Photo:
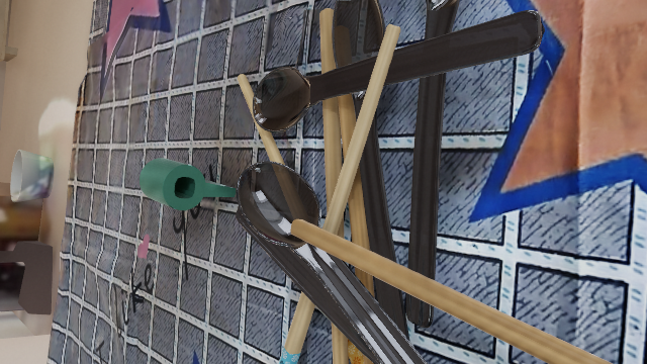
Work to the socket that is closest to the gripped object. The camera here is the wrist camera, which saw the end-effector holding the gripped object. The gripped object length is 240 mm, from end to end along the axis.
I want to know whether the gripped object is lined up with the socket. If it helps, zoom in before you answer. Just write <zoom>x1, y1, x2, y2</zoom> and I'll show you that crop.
<zoom>110, 50, 380, 320</zoom>
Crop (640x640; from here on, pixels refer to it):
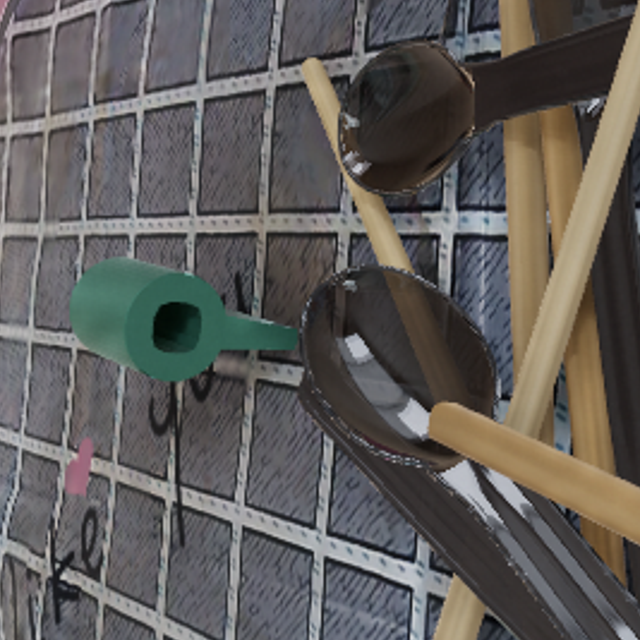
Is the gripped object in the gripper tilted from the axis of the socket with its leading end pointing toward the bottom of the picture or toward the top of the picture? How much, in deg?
Up, 4°
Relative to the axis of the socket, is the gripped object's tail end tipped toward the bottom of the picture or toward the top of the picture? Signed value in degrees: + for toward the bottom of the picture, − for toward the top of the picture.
4
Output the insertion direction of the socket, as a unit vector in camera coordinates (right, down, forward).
[-0.61, -0.14, 0.78]
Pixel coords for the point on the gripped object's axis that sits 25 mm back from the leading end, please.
(520, 458)
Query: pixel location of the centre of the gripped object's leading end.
(442, 420)
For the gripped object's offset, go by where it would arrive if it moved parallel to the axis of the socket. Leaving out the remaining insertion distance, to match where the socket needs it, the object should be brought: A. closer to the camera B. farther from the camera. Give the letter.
A
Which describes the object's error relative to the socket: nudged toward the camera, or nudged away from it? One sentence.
It's nudged away from the camera.
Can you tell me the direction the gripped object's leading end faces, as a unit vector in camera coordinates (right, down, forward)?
[-0.57, -0.20, 0.80]
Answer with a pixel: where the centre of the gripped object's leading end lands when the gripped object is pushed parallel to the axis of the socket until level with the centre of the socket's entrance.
(186, 331)
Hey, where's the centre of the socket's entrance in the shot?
(177, 327)
